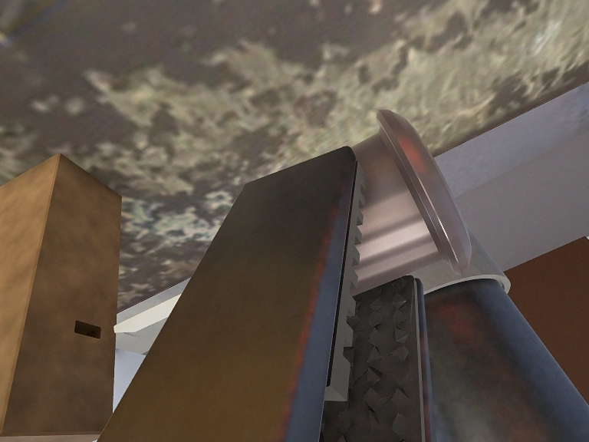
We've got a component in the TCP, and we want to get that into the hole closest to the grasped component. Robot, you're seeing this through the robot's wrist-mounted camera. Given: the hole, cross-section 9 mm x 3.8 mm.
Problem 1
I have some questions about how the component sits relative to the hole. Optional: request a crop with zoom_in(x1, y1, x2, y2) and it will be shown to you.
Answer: zoom_in(50, 260, 220, 430)
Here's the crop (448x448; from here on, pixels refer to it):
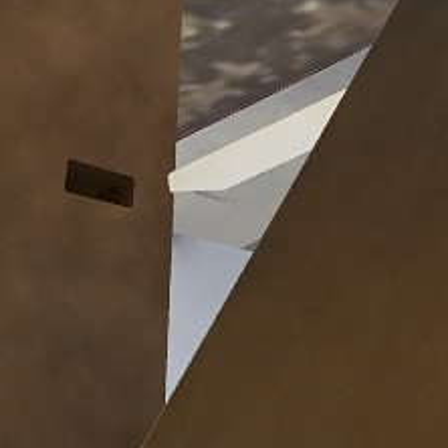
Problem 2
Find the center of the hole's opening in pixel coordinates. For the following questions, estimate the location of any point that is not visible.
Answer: [101, 184]
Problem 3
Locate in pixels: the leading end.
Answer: [196, 182]
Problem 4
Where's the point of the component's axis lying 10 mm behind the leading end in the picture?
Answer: [263, 150]
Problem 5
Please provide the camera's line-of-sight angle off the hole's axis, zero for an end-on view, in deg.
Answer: 47°
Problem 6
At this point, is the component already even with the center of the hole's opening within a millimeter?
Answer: No
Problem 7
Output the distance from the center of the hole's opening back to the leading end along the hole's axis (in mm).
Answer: 11 mm
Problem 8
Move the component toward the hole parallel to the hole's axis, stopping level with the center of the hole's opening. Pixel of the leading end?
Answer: [113, 220]
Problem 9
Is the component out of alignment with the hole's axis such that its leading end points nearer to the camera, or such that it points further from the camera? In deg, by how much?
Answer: Further, 9°
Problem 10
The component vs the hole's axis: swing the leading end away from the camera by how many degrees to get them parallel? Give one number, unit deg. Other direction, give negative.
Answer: -9
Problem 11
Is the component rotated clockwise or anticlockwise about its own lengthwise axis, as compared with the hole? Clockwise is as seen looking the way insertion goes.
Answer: Anticlockwise
